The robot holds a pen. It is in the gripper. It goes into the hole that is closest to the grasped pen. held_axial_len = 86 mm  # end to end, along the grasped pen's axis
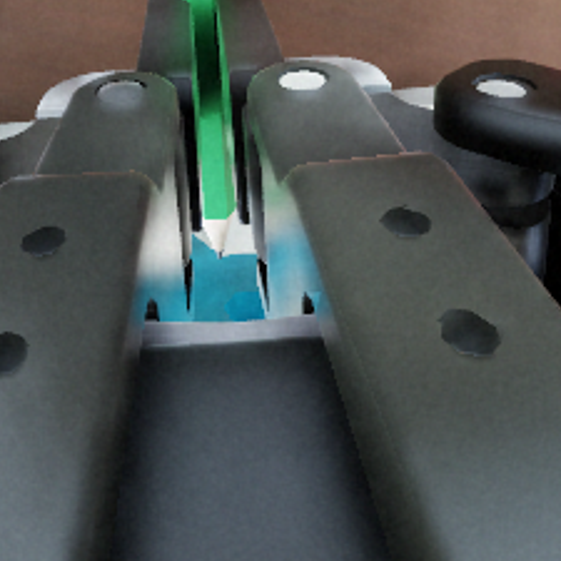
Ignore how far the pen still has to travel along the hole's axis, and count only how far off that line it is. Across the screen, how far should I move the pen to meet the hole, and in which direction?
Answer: 4.5 mm to the right
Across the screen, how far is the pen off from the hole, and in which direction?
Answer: 4.5 mm to the left
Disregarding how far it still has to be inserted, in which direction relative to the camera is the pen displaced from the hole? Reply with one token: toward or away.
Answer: away
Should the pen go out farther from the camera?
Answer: No
